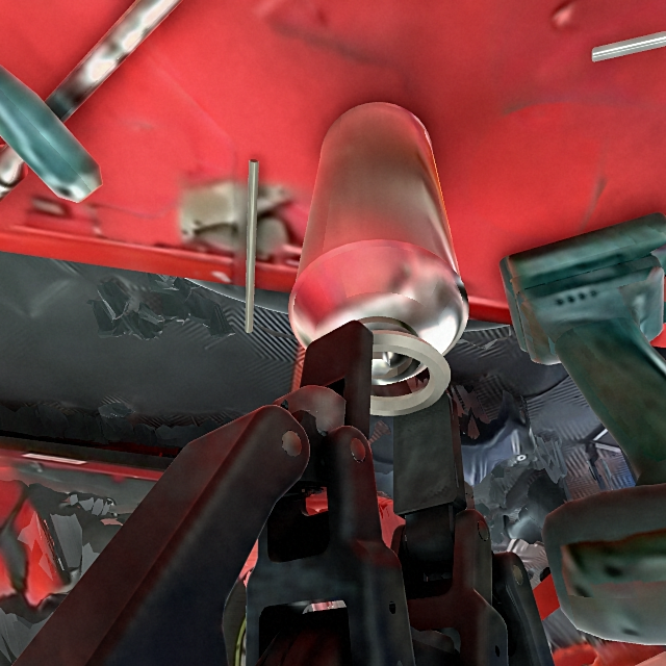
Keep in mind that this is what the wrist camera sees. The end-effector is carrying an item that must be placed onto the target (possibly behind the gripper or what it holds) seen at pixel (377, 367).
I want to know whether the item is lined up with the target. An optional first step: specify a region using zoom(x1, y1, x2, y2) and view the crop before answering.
zoom(270, 310, 450, 490)
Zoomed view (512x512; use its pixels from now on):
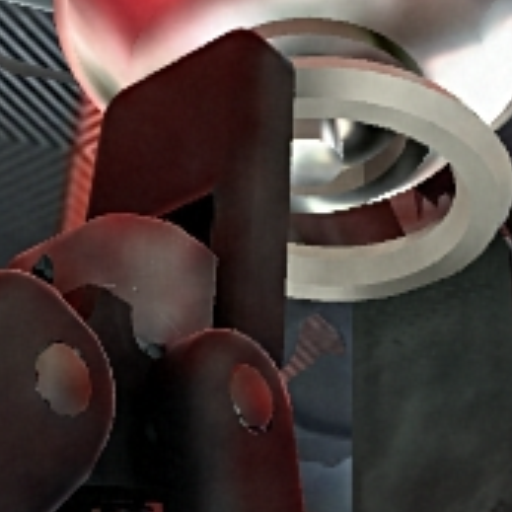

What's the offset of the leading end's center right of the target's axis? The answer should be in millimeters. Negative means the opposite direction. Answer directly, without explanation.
2

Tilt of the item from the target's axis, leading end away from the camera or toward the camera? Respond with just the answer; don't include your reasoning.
toward

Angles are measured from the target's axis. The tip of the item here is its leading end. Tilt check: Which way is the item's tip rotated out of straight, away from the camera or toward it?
The tip is rotated 6° toward the camera.

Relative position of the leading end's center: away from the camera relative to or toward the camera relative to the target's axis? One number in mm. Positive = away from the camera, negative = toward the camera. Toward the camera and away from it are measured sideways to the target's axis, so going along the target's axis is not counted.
-2

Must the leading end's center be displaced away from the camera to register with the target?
yes

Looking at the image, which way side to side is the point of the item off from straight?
Right

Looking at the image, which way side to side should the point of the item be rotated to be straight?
Left
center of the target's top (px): [307, 163]
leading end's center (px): [326, 168]
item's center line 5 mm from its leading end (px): [325, 204]
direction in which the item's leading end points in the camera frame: [0.10, -0.75, 0.65]
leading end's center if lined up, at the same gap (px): [307, 181]
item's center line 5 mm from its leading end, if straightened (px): [327, 201]
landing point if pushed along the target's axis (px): [326, 150]
